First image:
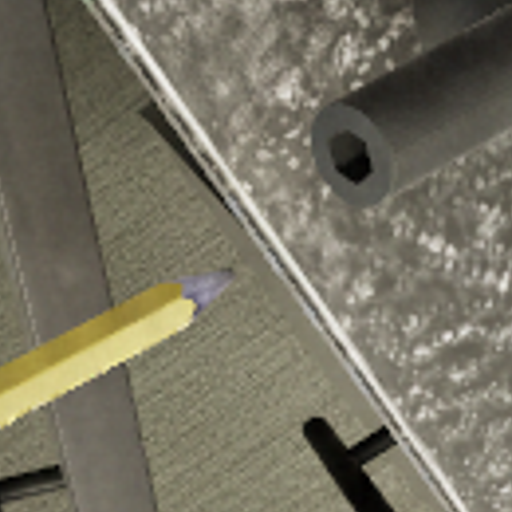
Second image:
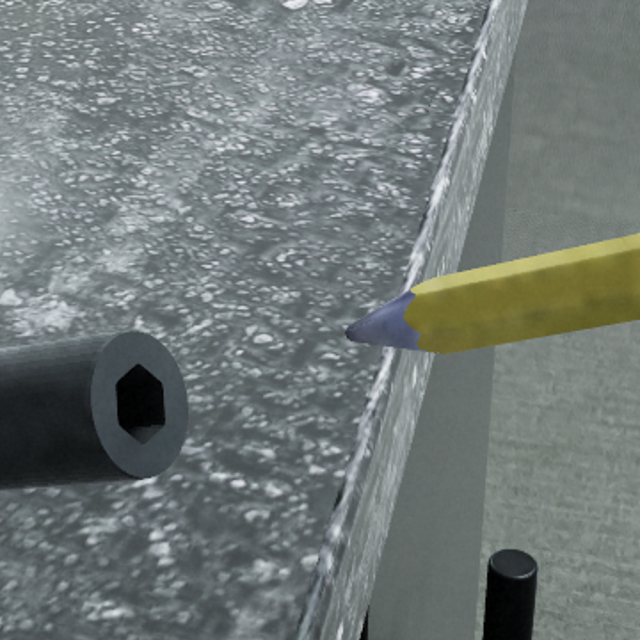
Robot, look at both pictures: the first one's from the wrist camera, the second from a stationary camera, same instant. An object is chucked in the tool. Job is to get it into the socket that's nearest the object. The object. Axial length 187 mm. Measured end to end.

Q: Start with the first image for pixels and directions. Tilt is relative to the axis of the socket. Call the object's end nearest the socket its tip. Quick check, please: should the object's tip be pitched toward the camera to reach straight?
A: Yes

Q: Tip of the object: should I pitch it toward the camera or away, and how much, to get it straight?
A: Toward, 6°

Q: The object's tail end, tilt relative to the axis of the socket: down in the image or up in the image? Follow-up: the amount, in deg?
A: up, 1°
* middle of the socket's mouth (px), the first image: [349, 156]
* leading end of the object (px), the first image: [231, 273]
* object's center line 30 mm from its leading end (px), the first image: [65, 362]
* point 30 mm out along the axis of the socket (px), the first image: [184, 248]
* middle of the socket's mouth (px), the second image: [140, 403]
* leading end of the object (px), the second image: [349, 333]
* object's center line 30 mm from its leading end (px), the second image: [600, 284]
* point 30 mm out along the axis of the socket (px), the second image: [367, 378]
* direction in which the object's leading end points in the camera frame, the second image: [-0.62, 0.21, 0.76]
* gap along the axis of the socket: 25.5 mm
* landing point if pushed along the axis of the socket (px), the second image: [161, 358]
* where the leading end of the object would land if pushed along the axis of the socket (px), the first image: [371, 195]

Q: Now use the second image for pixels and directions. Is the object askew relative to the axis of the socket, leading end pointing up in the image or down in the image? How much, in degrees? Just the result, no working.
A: down, 3°

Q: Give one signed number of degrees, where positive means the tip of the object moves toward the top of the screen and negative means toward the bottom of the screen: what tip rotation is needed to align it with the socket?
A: 3
